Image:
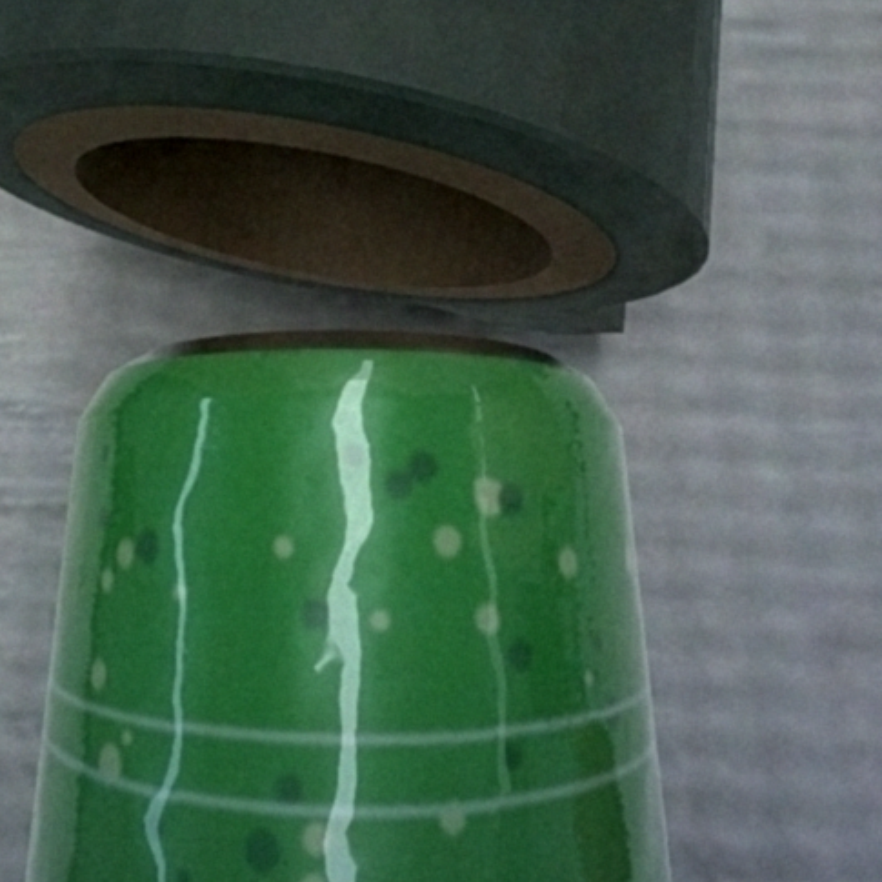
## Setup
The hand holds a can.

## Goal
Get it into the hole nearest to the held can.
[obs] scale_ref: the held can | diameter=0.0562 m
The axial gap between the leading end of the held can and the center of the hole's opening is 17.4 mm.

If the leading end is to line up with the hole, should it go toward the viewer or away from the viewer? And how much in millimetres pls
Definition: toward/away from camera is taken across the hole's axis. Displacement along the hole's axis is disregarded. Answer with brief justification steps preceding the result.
Leading end at (348,369), hole at (311,229)
Gap along the axis ≈ 17.4 mm
Pushed straight in, it lands at (373,220)
Its miss has a component of 19.5 px toward the viewer
Scale that way ≈ 2.04 px/mm
Offset = 19.5 / 2.04 = 9.6 mm
Answer: away, 9.6 mm
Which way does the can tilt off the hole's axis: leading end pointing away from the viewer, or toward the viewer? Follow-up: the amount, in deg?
away, 4°
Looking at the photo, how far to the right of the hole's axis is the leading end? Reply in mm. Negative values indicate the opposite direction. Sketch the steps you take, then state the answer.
Leading end at (348,369), hole at (311,229)
Gap along the axis ≈ 17.4 mm
Pushed straight in, it lands at (373,220)
Its miss has a component of 59.2 px to the right
Scale that way ≈ 8.12 px/mm
Offset = 59.2 / 8.12 = 7.3 mm
Answer: 7.3
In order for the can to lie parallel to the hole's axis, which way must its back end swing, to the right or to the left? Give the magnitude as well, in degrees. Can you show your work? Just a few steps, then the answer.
Leading end at (348,369)
30 mm back along its center line: (346,676)
If it were straight, that would be at (297,666)
The difference has a component of 48.9 px to the right
At about 10.01 px/mm, that's 48.9 / 10.01 = 4.9 mm
Its back end leans asin(4.9 / 30) = 9° that way, so its leading end points to the left
Answer: left, 9°
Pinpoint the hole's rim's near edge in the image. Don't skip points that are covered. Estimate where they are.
(314,150)
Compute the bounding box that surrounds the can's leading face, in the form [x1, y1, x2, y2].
[119, 324, 579, 396]
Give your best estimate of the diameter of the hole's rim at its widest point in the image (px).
483 px
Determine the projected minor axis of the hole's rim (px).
121 px
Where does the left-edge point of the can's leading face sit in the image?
(123,365)
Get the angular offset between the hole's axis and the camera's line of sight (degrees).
76°
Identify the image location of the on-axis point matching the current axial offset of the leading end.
(285,364)
